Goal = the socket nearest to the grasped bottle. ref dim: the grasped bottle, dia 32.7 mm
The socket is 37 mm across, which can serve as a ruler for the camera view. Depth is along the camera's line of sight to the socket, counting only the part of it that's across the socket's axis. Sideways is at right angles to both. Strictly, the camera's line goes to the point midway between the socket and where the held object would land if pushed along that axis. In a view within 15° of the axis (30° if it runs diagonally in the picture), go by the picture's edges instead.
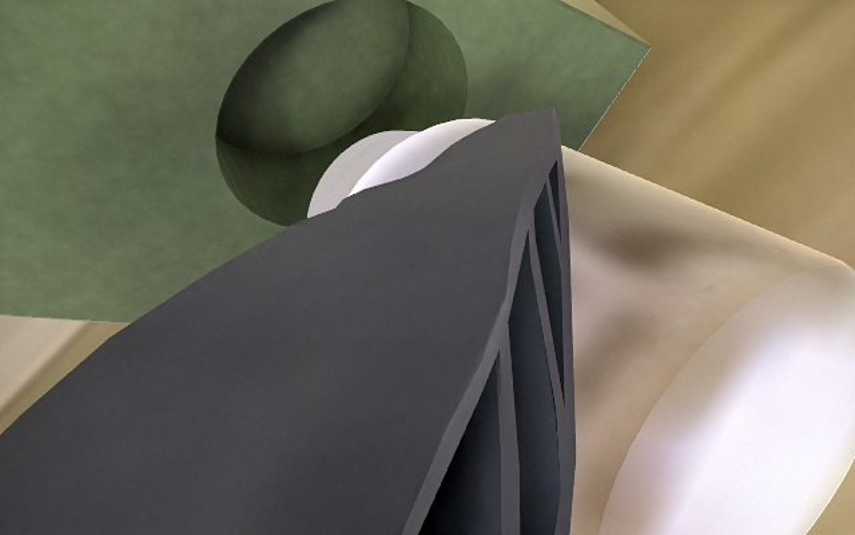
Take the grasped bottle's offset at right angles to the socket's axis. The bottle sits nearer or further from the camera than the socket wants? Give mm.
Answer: Further, 1.2 mm.
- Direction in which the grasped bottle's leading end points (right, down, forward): [-0.54, -0.39, 0.75]
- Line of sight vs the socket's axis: 41°
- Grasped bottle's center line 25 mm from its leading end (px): [507, 297]
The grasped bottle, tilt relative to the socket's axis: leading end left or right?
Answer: Left
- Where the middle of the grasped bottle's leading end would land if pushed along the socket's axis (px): [335, 141]
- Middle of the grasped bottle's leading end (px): [385, 215]
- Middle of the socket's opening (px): [349, 123]
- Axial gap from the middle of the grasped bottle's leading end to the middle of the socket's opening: 16.8 mm
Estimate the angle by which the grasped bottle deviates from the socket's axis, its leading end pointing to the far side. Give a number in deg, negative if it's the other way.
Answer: 12
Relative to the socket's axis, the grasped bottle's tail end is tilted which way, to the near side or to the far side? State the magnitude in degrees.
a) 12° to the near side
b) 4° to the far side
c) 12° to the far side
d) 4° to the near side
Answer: a
